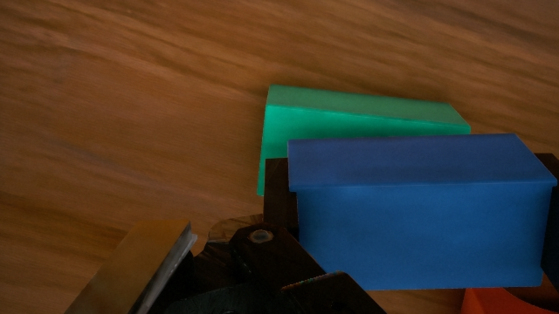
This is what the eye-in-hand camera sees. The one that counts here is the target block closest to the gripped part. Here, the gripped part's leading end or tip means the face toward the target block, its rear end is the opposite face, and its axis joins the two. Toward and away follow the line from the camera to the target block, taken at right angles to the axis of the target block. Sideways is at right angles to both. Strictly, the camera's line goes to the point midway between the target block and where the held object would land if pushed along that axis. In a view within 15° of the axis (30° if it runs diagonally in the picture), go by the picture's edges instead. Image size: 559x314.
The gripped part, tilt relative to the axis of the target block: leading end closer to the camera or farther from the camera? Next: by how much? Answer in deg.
6° closer
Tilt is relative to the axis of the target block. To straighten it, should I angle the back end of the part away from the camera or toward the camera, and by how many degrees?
Toward the camera, 6 degrees
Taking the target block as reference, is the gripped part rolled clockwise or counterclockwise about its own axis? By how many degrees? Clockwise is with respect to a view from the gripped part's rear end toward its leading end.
8° counterclockwise
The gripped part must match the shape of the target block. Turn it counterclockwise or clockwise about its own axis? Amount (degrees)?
8° clockwise
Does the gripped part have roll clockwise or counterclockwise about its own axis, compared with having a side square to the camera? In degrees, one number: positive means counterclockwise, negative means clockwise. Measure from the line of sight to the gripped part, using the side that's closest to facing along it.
-22
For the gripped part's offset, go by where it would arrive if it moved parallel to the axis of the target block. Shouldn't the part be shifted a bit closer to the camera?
Yes
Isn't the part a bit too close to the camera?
No
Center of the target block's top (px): (362, 162)
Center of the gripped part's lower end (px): (398, 184)
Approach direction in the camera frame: [0.02, -0.31, 0.95]
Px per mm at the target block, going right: 3.4
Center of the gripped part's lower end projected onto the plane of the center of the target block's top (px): (390, 164)
